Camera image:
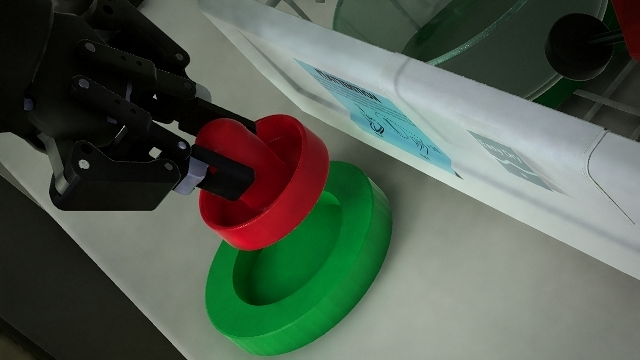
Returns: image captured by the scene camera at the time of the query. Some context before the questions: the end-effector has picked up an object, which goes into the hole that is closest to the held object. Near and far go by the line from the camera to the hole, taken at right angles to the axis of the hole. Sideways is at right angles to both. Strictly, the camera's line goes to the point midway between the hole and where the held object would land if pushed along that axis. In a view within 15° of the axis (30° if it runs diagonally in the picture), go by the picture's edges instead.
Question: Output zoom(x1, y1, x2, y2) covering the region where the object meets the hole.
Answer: zoom(200, 50, 510, 360)
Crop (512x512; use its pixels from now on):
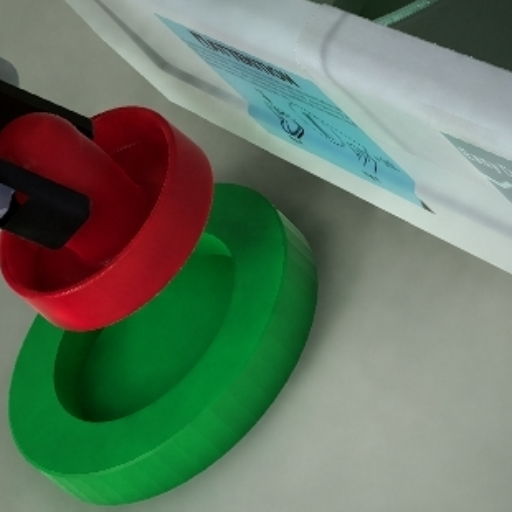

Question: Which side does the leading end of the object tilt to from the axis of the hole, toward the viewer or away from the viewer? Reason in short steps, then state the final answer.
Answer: Leading end at (124, 233)
50 mm back along its center line: (24, 149)
If it were straight, that would be at (24, 141)
The difference has a component of 4.5 px toward the viewer
At about 1.54 px/mm, that's 4.5 / 1.54 = 2.9 mm
Its rear end leans asin(2.9 / 50) = 3° that way, so its leading end points away from the viewer
So: Away

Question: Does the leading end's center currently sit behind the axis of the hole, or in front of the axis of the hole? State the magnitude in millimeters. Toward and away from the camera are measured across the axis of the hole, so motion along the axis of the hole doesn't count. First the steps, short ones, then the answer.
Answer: Leading end at (124, 233), hole at (142, 324)
Gap along the axis ≈ 35.5 mm
Pushed straight in, it lands at (190, 295)
Its miss has a component of 15.4 px toward the viewer
Scale that way ≈ 1.67 px/mm
Offset = 15.4 / 1.67 = 9.2 mm
So: In front, 9.2 mm

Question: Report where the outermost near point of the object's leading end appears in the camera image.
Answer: (176, 279)

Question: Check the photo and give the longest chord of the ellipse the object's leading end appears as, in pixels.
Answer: 229 px

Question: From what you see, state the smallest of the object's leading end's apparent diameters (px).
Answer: 132 px

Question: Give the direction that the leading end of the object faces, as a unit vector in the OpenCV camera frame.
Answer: [0.60, 0.53, 0.60]
